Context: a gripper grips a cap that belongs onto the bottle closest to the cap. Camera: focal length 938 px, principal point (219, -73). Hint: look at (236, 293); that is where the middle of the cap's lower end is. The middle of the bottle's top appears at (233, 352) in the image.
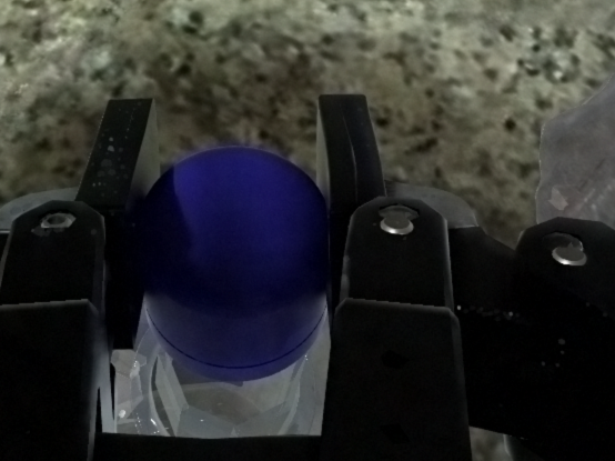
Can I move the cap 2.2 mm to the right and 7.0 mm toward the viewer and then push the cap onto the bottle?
Not yet. Tilt the cap's upper end 10° to the right and 12° toward the viewer, pivoting on its bottom. Then make that move, and push it straight on.
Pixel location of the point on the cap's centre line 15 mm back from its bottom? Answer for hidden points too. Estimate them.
(234, 235)
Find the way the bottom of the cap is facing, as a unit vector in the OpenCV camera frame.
[0.02, 0.81, 0.59]
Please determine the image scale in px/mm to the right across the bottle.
6.3
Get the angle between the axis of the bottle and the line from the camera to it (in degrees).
17
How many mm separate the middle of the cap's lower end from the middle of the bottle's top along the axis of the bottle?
5.6 mm
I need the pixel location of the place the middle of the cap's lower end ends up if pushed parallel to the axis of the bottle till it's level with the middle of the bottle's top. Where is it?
(232, 304)
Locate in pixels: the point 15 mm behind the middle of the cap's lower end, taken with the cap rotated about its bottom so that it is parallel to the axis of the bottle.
(245, 258)
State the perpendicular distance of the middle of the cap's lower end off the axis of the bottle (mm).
7.3
